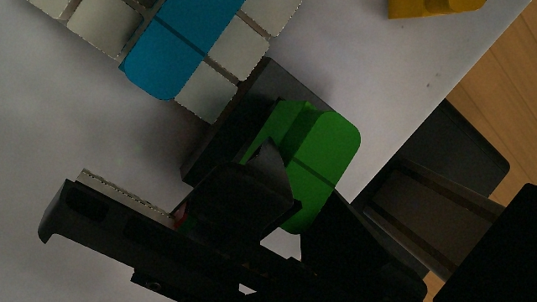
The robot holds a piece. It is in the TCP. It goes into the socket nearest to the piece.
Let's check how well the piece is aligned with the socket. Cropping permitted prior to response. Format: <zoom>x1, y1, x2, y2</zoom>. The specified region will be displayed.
<zoom>130, 40, 350, 260</zoom>
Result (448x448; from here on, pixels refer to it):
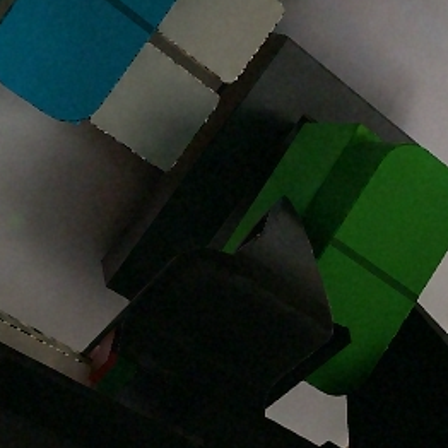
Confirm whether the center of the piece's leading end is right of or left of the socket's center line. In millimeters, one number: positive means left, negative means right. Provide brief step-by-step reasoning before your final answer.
Leading end at [287, 234], socket at [282, 227]
Gap along the axis ≈ 12.3 mm
Pushed straight in, it lands at [276, 223]
Its miss has a component of 5.9 px left
Scale that way ≈ 3.06 px/mm
Offset = 5.9 / 3.06 = 1.9 mm
So: 1.9
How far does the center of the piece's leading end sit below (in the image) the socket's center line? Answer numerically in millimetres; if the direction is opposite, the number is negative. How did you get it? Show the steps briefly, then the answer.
Leading end at [287, 234], socket at [282, 227]
Gap along the axis ≈ 12.3 mm
Pushed straight in, it lands at [276, 223]
Its miss has a component of 4.5 px up in the image
Scale that way ≈ 3.03 px/mm
Offset = 4.5 / 3.03 = 1.5 mm
So: -1.5
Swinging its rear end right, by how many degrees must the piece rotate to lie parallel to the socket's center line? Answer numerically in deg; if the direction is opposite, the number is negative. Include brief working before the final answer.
Leading end at [287, 234]
50 mm back along its center line: [360, 264]
If it were straight, that would be at [347, 296]
The difference has a component of 12.9 px right
At about 3.95 px/mm, that's 12.9 / 3.95 = 3.3 mm
Its rear end leans asin(3.3 / 50) = 4° that way, so its leading end points left
So: -4
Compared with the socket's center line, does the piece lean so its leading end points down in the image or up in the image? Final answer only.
Down
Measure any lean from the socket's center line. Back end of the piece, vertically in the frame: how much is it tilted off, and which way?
9°, up
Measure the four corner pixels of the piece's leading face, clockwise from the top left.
[305, 121], [378, 175], [270, 345], [191, 297]
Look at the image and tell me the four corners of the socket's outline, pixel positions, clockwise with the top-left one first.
[304, 111], [382, 172], [261, 333], [179, 283]
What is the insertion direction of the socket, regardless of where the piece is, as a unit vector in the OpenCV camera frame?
[-0.28, -0.29, 0.92]
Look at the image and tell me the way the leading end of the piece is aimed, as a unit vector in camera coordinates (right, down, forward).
[-0.34, -0.13, 0.93]
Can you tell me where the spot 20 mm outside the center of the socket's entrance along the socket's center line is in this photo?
[301, 246]
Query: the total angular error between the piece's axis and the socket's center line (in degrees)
10 degrees
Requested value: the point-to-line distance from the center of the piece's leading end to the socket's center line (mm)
2.4 mm
